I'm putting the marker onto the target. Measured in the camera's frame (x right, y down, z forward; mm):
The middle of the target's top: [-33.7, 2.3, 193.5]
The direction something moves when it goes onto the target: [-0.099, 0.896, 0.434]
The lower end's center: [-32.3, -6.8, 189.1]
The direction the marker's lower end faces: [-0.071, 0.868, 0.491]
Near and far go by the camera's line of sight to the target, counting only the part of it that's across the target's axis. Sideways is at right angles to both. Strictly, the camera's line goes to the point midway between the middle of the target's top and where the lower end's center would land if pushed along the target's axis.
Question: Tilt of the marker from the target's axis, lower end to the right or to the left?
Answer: Right
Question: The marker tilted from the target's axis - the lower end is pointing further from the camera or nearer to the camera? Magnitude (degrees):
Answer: Further, 3 degrees
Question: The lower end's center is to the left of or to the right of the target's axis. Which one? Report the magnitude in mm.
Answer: 0 mm
